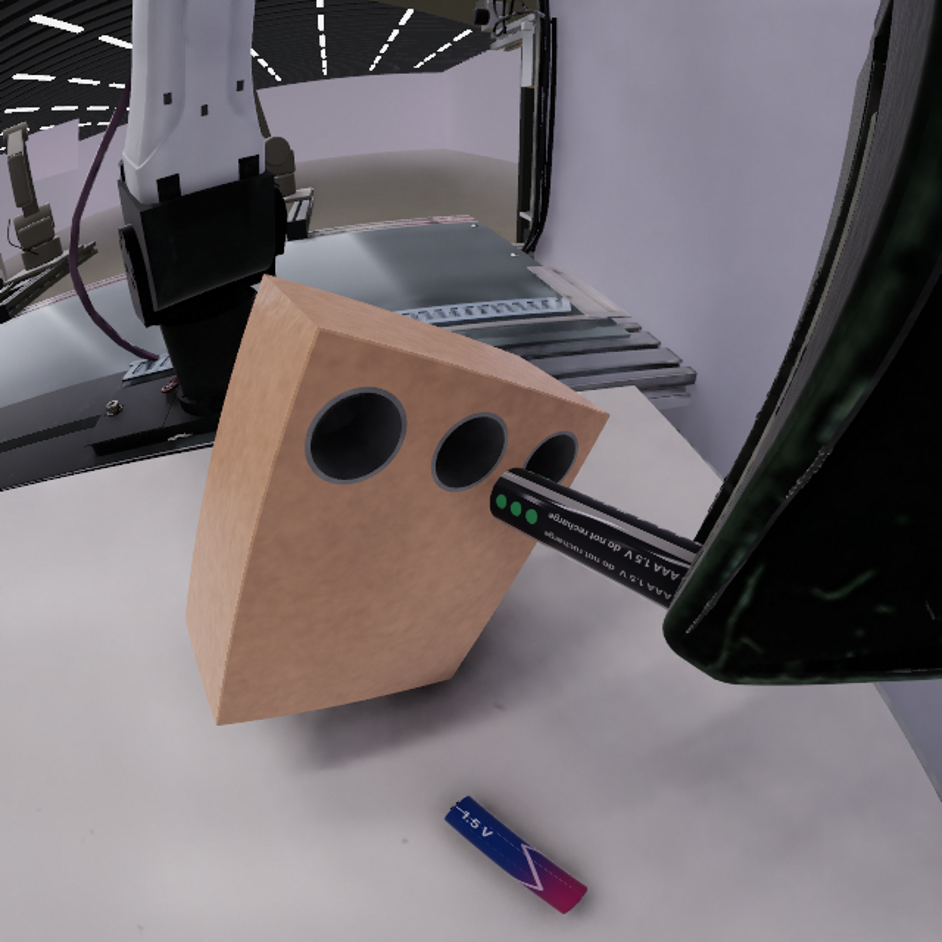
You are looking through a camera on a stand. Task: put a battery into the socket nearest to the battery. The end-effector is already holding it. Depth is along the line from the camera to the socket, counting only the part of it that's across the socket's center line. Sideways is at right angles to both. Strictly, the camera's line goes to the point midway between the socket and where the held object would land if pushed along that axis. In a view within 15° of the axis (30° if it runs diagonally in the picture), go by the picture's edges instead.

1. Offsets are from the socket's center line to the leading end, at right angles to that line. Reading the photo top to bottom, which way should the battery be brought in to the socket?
Toward the top
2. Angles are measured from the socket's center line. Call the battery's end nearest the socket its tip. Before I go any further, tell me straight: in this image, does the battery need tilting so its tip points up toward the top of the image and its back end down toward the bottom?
Yes
